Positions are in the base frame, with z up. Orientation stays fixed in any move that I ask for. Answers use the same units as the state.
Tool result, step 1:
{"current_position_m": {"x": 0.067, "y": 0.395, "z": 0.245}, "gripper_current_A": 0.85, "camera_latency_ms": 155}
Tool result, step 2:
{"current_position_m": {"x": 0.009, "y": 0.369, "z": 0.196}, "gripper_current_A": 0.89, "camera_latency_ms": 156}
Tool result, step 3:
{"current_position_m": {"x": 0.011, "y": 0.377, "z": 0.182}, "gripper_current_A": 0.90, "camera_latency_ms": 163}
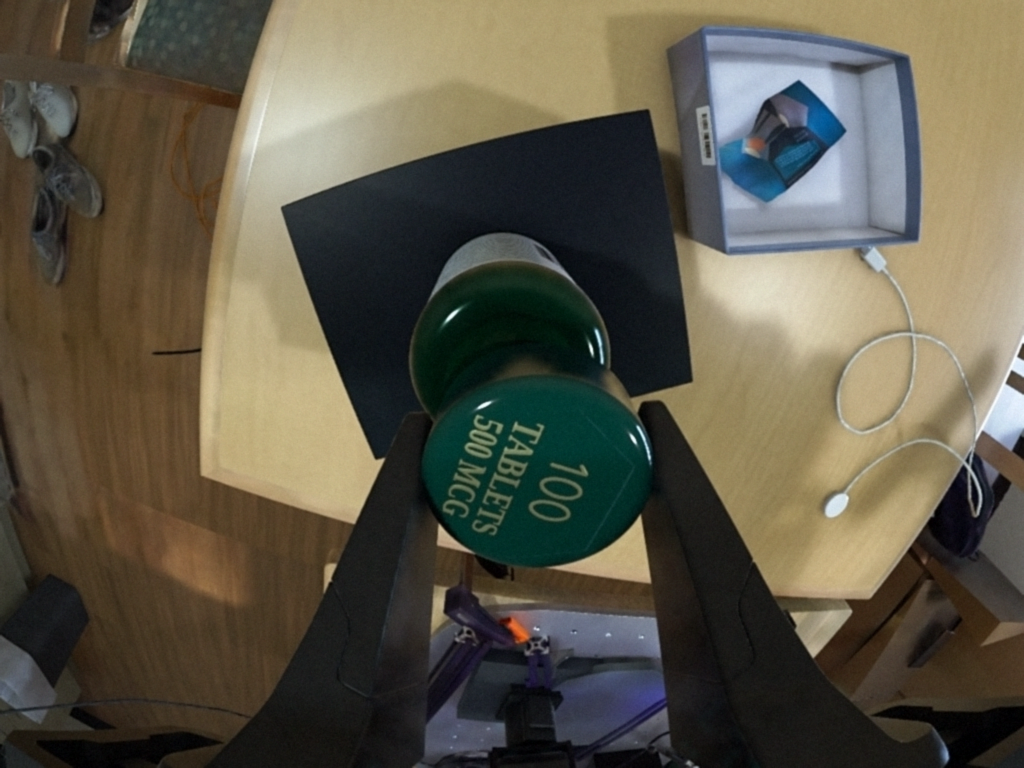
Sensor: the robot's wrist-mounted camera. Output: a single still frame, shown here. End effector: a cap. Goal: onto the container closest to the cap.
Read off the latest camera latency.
163 ms
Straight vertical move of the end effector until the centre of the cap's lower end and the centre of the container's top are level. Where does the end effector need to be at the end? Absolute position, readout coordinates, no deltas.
{"x": 0.011, "y": 0.377, "z": 0.178}
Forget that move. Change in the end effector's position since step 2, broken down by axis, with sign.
{"x": 0.002, "y": 0.008, "z": -0.014}
